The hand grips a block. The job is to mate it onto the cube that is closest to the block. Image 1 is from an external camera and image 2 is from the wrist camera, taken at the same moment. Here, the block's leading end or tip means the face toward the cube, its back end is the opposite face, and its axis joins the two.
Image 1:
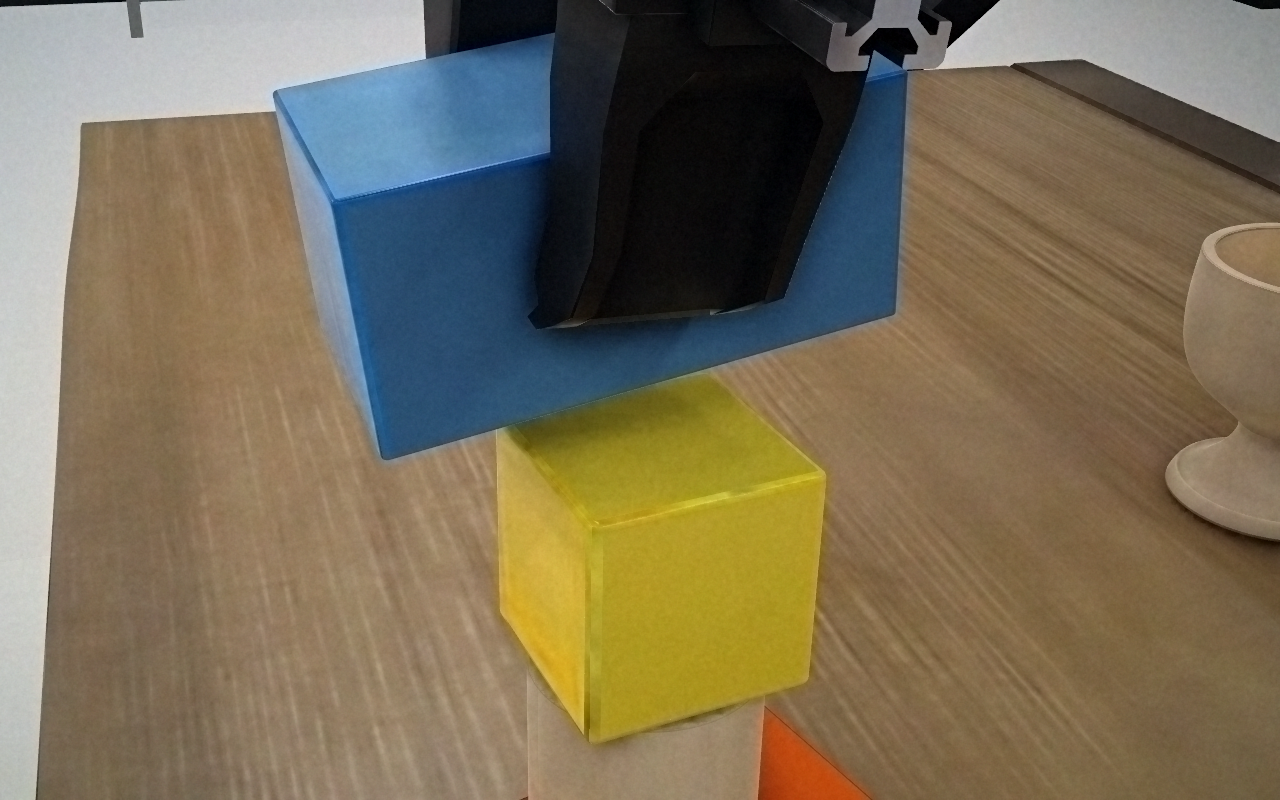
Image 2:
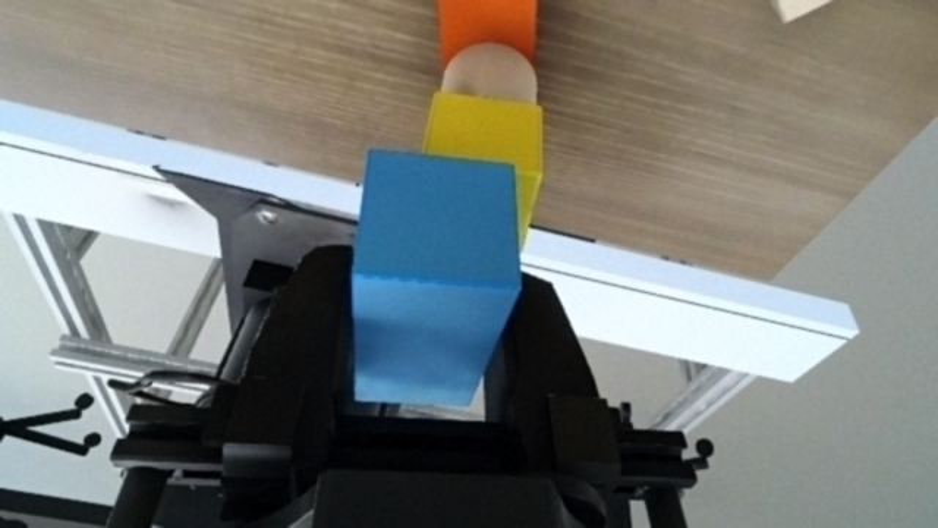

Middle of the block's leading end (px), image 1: [605, 321]
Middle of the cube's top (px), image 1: [657, 440]
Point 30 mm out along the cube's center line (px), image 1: [664, 191]
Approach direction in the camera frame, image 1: [-0.02, 0.89, 0.45]
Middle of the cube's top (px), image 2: [475, 210]
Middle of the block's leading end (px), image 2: [429, 242]
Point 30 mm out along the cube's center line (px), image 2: [464, 303]
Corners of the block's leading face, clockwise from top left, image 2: [368, 147], [517, 163], [471, 307], [366, 299]
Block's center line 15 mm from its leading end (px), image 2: [427, 296]
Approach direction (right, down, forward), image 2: [0.08, -0.75, 0.66]
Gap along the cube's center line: 11.2 mm
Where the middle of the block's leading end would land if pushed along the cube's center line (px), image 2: [435, 211]
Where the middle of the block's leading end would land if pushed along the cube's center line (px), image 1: [604, 407]
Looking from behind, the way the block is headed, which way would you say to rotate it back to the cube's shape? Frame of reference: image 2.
Counterclockwise.
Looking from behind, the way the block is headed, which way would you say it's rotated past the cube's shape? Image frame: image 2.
Clockwise.
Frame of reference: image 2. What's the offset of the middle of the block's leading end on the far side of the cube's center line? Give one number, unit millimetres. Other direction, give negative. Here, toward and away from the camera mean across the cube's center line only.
2.4
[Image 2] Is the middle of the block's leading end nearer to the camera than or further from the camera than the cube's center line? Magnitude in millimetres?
2.4 mm further
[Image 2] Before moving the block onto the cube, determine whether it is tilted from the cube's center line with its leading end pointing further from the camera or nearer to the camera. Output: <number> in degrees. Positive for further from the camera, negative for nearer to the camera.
-8
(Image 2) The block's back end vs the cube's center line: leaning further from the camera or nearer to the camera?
Further
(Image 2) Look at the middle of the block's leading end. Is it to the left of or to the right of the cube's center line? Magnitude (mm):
10.0 mm left
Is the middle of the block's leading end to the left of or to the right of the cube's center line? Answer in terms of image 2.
Left
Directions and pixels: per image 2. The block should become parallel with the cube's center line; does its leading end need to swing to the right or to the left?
Right
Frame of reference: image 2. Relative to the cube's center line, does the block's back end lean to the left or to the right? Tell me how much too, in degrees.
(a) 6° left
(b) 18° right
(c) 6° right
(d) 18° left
c
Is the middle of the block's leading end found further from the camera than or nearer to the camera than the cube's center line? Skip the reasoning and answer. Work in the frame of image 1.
Further
